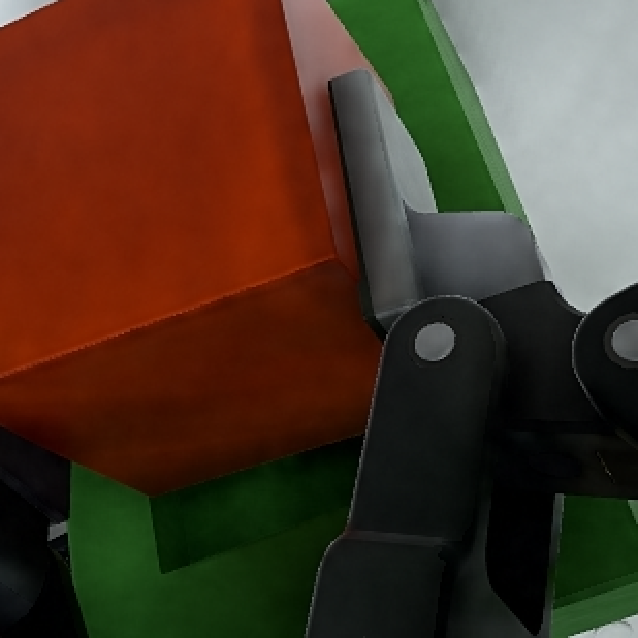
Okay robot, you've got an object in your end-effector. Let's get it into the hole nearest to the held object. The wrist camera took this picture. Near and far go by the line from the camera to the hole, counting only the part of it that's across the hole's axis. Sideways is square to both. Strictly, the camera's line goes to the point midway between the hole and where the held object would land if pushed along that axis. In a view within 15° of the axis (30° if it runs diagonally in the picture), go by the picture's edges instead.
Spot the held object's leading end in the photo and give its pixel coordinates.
(276, 288)
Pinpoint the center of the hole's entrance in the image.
(281, 343)
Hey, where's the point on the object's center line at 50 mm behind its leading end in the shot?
(105, 139)
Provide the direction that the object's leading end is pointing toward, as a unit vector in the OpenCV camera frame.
[0.46, 0.48, 0.75]
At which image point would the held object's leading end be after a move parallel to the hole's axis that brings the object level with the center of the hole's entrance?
(289, 300)
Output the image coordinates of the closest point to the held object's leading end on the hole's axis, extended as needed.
(268, 332)
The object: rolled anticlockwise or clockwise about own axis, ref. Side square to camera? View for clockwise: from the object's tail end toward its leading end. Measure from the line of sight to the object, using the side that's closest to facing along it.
clockwise
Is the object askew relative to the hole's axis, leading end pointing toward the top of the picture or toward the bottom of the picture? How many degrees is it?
up, 1°
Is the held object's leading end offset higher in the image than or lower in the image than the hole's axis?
higher
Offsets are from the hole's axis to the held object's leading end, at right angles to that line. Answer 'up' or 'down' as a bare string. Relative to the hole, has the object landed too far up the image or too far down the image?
up
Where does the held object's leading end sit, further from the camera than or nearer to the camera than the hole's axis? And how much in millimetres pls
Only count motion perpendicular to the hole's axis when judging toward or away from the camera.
further, 4.0 mm
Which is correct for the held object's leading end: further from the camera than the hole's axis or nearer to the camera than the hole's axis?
further
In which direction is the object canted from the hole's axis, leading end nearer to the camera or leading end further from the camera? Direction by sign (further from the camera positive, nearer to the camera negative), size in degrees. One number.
1
